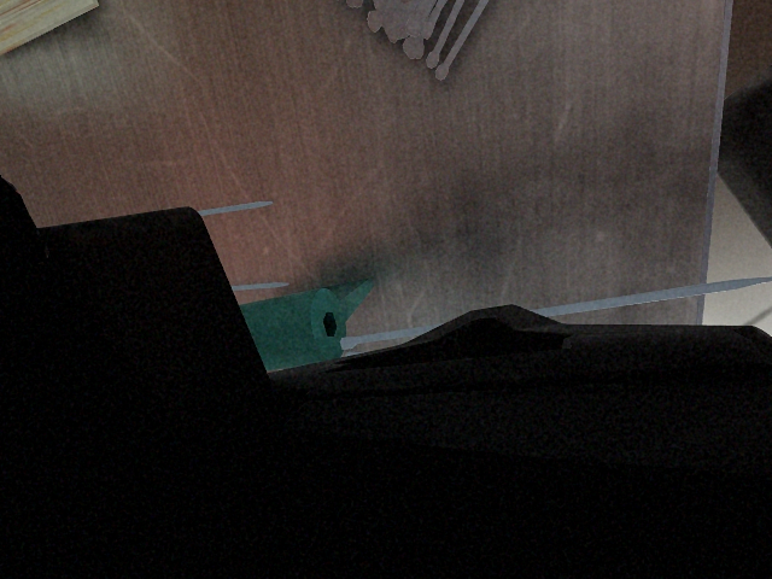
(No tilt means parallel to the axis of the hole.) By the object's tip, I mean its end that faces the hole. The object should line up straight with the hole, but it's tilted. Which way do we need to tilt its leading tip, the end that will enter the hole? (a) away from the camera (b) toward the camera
b

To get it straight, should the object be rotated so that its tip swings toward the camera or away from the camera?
Toward the camera

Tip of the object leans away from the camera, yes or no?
Yes

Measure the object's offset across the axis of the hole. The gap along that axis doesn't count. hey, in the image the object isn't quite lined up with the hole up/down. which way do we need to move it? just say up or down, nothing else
up

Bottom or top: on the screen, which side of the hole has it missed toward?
bottom
